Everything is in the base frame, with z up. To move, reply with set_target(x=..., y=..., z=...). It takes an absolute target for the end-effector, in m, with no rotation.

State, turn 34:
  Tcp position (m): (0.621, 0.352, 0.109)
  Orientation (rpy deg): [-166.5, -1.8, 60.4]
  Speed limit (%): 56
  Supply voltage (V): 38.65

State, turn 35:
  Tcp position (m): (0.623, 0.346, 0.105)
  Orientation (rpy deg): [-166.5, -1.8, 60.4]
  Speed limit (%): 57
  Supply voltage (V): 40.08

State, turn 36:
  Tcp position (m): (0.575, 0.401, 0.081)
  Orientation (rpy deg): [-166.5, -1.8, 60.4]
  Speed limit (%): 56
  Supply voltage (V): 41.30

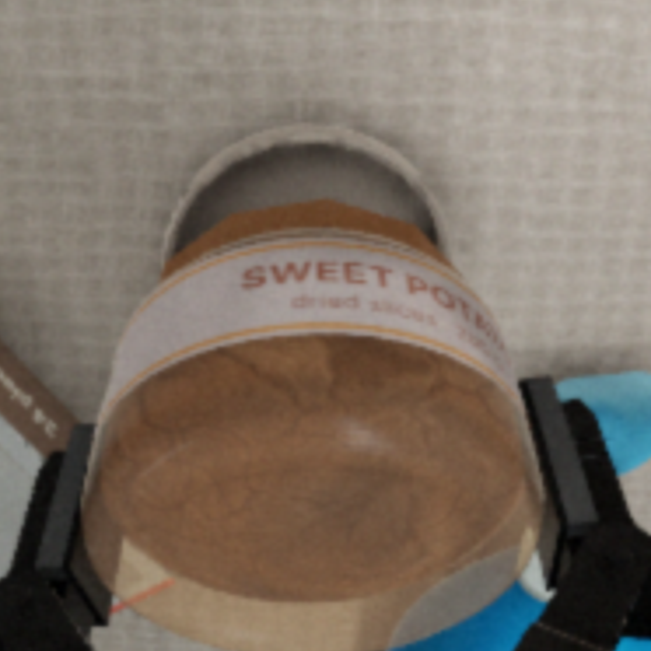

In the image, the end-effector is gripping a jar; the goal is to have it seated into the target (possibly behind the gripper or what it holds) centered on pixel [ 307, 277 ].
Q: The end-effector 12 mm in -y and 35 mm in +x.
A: set_target(x=0.610, y=0.389, z=0.081)
